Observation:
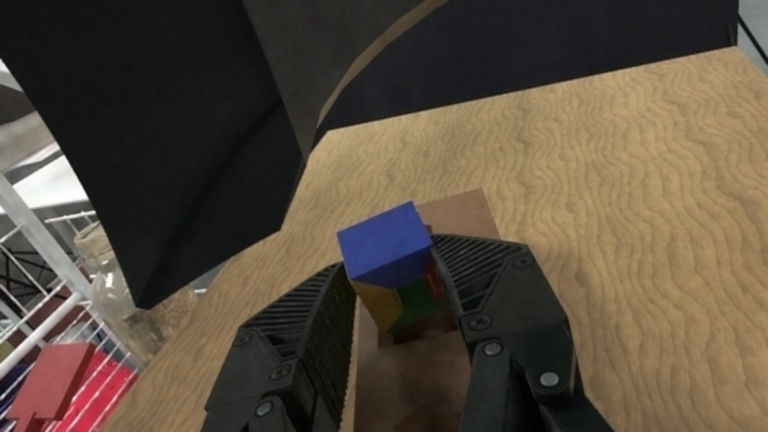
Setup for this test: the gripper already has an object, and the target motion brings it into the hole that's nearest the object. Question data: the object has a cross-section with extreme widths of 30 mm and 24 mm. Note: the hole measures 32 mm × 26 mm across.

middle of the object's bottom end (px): x=410, y=297
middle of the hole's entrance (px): x=416, y=315
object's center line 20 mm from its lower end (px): x=395, y=266
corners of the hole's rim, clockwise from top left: x=378, y=302, x=452, y=283, x=461, y=329, x=377, y=349
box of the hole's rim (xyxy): [377, 283, 461, 349]
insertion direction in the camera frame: [0.31, 0.81, 0.49]
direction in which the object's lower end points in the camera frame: [0.31, 0.68, 0.67]
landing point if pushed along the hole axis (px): x=414, y=307
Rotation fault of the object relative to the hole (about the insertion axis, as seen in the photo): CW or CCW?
CCW
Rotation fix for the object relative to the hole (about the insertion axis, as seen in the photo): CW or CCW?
CW
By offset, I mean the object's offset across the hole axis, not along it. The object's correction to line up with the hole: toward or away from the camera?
Toward
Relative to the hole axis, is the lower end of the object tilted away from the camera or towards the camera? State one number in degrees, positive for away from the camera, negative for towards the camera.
12.4
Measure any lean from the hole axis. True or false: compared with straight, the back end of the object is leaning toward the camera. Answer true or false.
true
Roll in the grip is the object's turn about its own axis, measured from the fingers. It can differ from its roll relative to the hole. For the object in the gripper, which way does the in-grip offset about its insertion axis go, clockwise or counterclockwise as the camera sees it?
counterclockwise
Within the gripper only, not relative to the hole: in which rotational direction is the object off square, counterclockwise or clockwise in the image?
Counterclockwise
